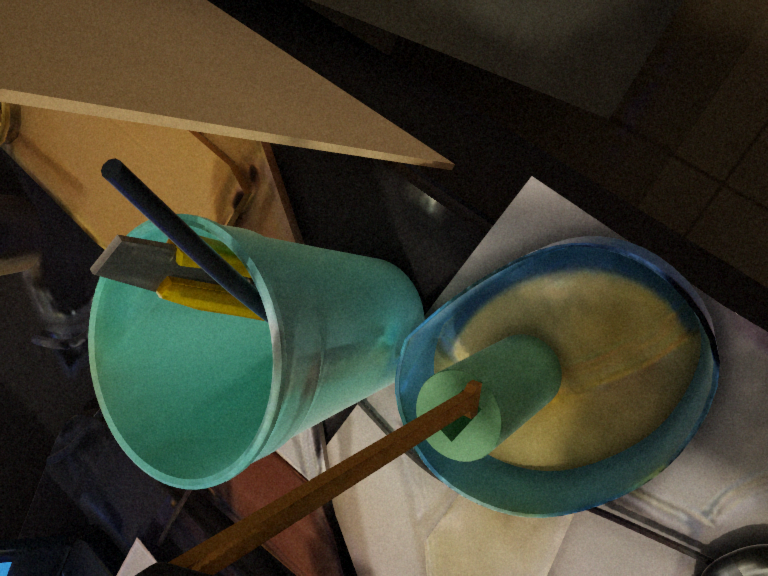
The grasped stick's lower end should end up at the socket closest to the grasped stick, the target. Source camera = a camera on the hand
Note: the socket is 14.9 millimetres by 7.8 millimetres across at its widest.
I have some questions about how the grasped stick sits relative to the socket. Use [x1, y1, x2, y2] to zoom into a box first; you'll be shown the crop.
[360, 290, 560, 490]
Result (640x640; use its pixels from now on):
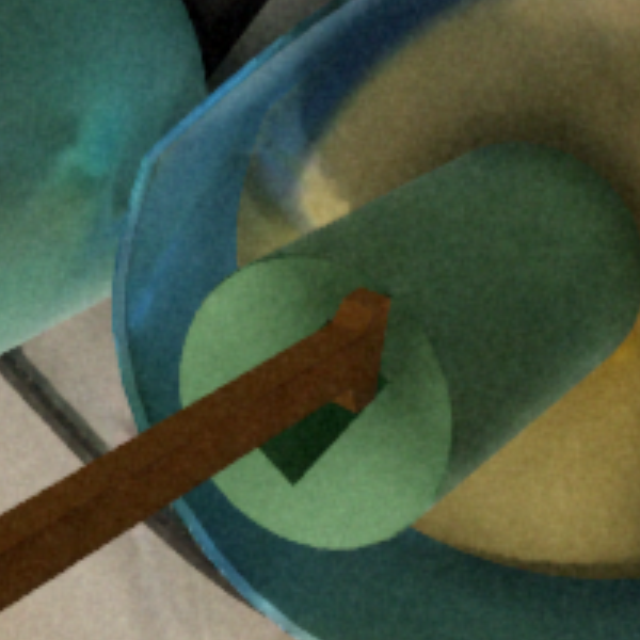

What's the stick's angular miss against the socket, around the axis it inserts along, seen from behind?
29 degrees counterclockwise

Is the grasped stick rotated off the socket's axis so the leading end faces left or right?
Right

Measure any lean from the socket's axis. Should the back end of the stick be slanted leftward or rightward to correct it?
It should be slanted rightward.

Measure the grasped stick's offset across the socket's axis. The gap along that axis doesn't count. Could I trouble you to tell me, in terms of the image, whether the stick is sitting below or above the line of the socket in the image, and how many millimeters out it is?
Above, 7.3 mm

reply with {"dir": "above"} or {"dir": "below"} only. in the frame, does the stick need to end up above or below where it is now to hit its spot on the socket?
{"dir": "below"}

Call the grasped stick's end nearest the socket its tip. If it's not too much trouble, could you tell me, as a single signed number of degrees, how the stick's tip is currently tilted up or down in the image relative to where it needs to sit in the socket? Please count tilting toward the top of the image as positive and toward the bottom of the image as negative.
+3°

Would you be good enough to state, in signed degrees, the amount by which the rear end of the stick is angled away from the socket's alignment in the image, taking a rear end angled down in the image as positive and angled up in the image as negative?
+3°
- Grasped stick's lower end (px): x=368, y=343
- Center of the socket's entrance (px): x=311, y=403
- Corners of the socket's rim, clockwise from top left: x=328, y=318, x=390, y=381, x=293, y=486, x=234, y=424
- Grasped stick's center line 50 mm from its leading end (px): x=30, y=551
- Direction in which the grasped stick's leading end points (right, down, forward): [0.58, -0.17, 0.80]
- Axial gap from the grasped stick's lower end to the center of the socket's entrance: 2.6 mm
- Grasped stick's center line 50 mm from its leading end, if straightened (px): x=80, y=527
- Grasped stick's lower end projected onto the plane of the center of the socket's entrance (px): x=379, y=336
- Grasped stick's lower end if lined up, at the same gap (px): x=299, y=411
